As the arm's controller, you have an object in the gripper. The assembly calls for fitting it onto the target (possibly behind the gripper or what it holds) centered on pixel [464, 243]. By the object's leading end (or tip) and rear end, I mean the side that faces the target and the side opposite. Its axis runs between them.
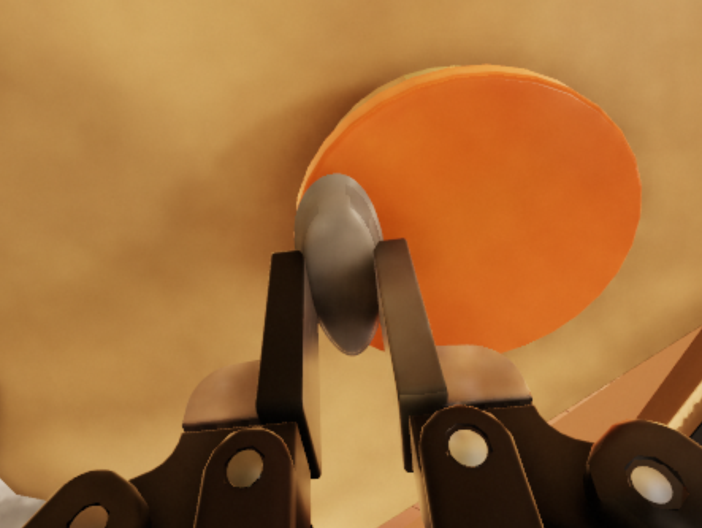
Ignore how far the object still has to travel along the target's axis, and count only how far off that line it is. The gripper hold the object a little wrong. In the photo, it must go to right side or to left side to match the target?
Right side
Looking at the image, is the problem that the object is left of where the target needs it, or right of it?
It's left of it.
